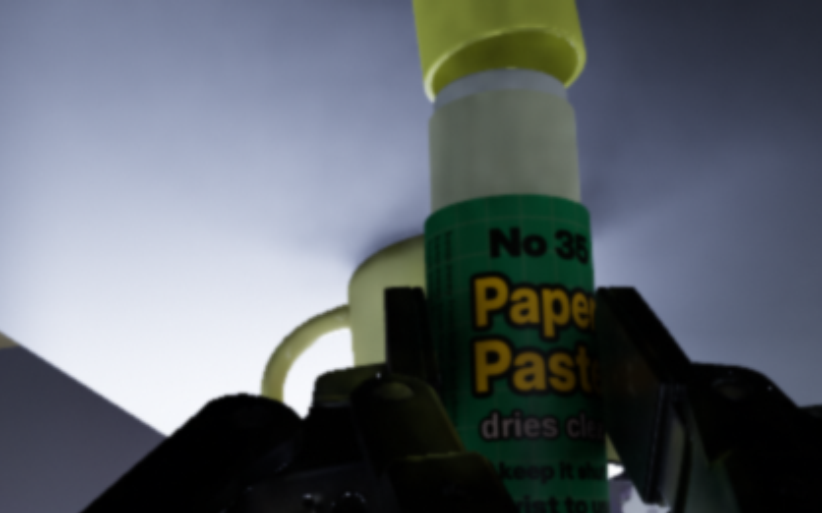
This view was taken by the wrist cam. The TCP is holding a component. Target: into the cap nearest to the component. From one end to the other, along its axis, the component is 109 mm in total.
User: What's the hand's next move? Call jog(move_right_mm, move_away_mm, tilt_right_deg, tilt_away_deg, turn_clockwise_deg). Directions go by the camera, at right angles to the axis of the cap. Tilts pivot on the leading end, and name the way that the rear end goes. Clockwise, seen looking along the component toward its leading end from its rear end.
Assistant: jog(1.7, -0.3, 6, -3, 0)
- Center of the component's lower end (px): [499, 97]
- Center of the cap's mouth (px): [504, 75]
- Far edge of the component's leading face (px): [504, 124]
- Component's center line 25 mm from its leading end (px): [505, 224]
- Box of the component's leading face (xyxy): [433, 65, 566, 125]
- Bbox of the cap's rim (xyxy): [432, 31, 579, 112]
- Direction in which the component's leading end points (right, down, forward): [-0.01, -0.98, 0.22]
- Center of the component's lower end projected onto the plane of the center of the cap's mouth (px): [495, 77]
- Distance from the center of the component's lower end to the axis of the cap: 1.7 mm
